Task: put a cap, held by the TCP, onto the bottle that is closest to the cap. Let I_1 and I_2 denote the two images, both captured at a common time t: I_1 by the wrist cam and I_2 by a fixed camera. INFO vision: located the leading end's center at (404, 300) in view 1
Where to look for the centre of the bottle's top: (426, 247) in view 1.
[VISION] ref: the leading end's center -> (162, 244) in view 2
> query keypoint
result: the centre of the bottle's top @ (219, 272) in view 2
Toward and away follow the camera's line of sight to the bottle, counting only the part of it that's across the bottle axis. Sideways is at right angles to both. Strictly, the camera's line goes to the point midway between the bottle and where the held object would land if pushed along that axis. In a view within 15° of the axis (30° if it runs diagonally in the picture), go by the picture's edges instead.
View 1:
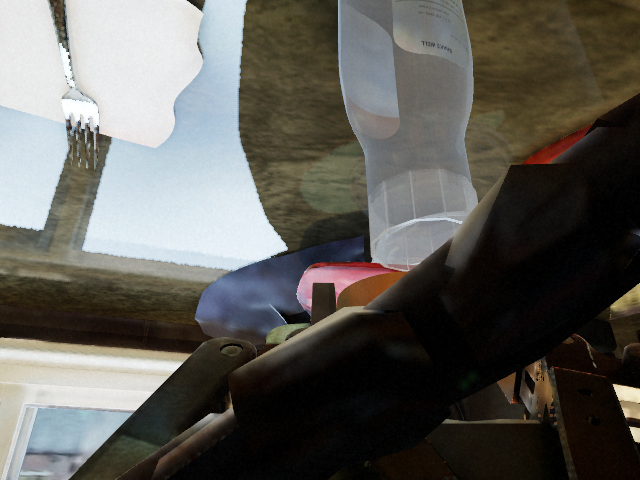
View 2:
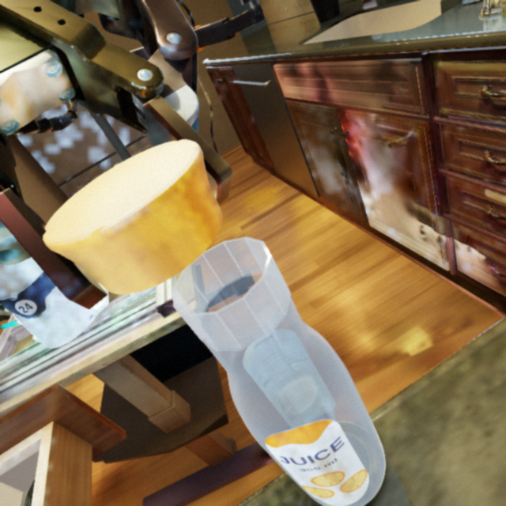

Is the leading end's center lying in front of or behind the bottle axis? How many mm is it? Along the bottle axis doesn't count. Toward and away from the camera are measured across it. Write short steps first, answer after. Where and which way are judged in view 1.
View 1: leading end at (404, 300), bottle at (426, 247)
View 2: leading end at (162, 244), bottle at (219, 272)
Let g be the gap along the axis, d the offset away from view 1's camera, and s the offset to the right in view 1
s ≈ -9.5 mm
In view 1 it looks 16.9 mm out along the axis: 0.88 g + 0.48 d + 0.01 s = 16.9
In view 2 it looks 18.5 mm out along the axis: 0.83 g - 0.49 d + 0.25 s = 18.5
Solving: g = 22.1 mm, d = -5.1 mm
Answer: in front, 5.1 mm
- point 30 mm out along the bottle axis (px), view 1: (435, 325)
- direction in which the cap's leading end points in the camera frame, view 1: [0.01, -0.87, 0.50]
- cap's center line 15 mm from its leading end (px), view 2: (136, 208)
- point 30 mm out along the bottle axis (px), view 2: (177, 208)
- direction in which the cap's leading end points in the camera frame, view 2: [0.41, 0.73, 0.55]
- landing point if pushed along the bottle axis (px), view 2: (195, 288)
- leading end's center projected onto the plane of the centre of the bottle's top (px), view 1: (399, 243)
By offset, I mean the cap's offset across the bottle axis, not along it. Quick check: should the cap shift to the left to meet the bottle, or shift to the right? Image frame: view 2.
It should shift to the right.
